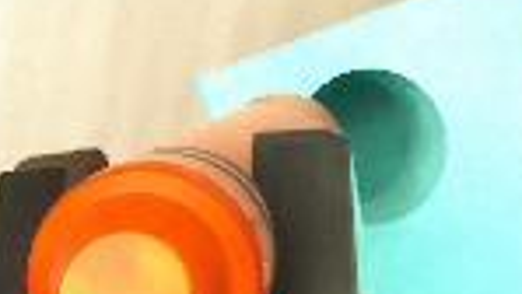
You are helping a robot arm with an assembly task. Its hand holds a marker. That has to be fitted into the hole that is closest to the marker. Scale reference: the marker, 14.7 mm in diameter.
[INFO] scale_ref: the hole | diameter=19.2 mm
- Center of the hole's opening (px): [369, 147]
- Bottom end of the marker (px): [285, 152]
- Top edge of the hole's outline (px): [369, 68]
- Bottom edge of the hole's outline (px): [369, 225]
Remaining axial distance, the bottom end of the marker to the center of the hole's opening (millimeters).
Hard to tell from nearly end-on: roughly 0 to 18 mm. A side view would settle it.
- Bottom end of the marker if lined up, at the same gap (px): [373, 148]
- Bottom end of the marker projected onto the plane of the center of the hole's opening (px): [282, 151]
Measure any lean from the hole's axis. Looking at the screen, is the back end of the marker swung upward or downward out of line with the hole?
downward
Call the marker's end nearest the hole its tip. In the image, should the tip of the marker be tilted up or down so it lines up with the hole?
down
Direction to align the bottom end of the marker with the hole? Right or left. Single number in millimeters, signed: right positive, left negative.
10.6
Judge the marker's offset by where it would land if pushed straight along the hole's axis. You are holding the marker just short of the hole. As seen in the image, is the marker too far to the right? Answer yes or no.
No
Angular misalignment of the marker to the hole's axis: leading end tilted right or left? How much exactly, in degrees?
Right, 8 deg
